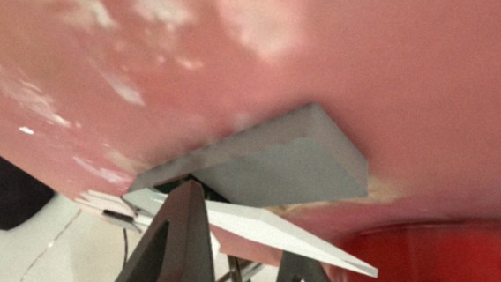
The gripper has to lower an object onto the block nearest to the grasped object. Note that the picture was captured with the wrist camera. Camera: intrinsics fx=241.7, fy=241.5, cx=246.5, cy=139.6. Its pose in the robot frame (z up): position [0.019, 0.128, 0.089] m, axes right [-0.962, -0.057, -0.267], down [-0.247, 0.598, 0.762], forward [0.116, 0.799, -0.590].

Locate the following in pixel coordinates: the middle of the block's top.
[267, 183]
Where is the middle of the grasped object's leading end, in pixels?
[255, 227]
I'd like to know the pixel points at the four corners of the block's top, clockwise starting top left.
[188, 172], [314, 132], [369, 196], [242, 209]
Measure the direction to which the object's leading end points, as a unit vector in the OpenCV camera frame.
[0.32, -0.86, 0.40]
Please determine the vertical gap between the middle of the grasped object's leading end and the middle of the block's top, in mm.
32.2
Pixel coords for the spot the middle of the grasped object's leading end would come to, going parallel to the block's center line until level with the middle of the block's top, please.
[271, 165]
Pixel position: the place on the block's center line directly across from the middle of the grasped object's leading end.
[253, 239]
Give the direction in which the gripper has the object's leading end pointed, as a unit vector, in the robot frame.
[-0.05, -0.21, -0.98]
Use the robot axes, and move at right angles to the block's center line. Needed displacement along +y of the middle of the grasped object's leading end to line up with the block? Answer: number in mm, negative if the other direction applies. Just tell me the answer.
+19.3
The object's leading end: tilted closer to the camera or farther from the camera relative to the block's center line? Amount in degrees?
12° closer
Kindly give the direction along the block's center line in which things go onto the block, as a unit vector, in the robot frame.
[0.00, 0.00, -1.00]
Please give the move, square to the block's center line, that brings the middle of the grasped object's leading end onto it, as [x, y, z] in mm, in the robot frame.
[-0.5, 19.3, 0.0]
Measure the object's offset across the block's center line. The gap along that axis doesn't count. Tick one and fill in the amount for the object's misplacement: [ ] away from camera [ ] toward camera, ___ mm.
Toward camera, 19.3 mm
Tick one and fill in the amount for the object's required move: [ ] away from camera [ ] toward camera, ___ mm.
Away from camera, 19.3 mm
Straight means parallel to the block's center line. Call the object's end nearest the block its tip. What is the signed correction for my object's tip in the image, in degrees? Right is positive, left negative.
-3°
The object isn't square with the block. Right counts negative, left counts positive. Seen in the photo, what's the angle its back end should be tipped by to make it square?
-3°
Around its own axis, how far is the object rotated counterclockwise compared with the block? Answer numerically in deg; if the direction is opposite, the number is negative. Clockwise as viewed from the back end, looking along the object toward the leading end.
-1
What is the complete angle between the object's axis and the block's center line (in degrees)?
12
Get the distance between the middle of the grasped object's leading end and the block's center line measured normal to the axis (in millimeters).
19.3
